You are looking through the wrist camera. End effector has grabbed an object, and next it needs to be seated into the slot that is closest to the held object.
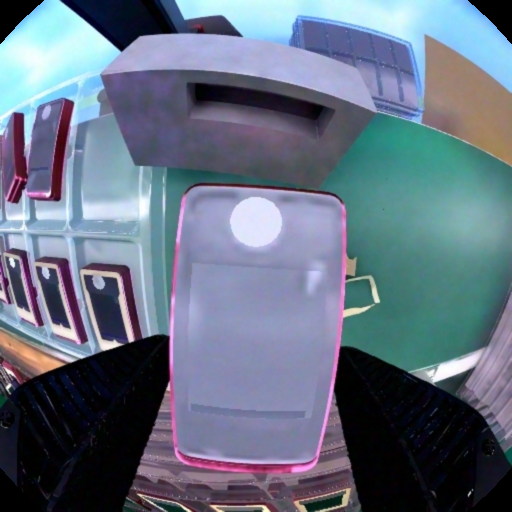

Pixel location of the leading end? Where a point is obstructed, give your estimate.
(264, 194)
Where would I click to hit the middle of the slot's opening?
(259, 109)
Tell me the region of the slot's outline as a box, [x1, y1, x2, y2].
[185, 82, 336, 140]
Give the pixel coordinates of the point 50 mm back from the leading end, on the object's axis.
(254, 343)
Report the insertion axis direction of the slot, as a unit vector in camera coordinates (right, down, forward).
[0.07, -0.96, 0.28]
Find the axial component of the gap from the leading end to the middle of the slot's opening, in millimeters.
28.6 mm
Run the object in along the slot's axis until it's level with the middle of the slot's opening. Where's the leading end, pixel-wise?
(268, 136)
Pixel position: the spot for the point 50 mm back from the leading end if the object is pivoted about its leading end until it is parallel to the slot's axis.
(253, 348)
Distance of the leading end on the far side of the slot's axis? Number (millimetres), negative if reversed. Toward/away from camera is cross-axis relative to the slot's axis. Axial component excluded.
14.0
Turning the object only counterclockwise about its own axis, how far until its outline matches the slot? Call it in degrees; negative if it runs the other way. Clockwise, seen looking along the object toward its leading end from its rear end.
-9
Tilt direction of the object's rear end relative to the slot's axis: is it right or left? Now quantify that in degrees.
Right, 1 degree
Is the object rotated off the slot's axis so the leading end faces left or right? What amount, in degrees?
Left, 1 degree
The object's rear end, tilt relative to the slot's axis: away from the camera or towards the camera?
Away
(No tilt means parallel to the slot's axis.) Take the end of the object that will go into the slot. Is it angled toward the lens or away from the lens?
Toward the lens
